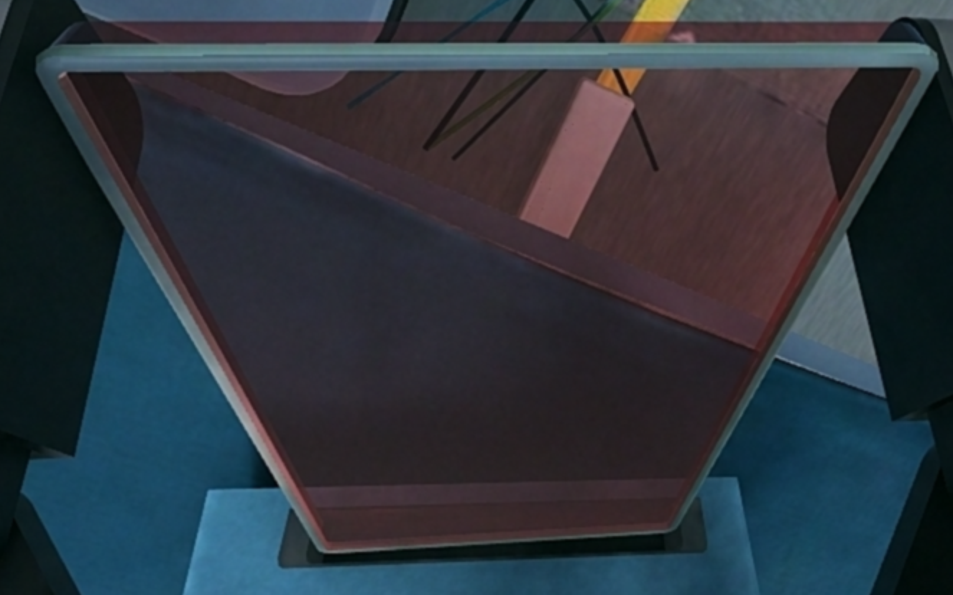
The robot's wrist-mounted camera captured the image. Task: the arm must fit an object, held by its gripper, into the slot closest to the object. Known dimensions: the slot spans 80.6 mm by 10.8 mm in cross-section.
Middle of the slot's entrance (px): [500, 530]
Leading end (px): [503, 530]
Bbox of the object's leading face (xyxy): [323, 506, 673, 556]
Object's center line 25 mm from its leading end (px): [504, 483]
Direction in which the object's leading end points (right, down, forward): [-0.09, 0.66, 0.75]
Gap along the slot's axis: 2.5 mm
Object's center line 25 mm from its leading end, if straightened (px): [508, 491]
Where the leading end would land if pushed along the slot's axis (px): [503, 534]
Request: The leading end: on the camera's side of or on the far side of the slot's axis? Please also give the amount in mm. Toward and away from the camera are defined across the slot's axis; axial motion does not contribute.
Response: 0.7 mm to the camera's side
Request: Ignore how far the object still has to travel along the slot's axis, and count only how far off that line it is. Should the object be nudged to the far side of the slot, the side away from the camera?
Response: Yes
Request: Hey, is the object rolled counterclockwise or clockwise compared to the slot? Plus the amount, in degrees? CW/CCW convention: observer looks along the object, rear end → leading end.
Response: 1° counterclockwise
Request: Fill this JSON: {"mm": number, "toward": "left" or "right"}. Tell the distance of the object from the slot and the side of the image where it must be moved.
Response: {"mm": 0.7, "toward": "left"}
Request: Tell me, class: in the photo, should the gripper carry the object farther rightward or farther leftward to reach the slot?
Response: It should carry it farther leftward.
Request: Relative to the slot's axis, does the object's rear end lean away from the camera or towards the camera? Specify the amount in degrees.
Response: 4° away
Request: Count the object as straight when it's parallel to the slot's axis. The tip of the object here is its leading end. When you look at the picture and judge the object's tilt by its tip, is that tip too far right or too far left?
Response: The tip is too far right.
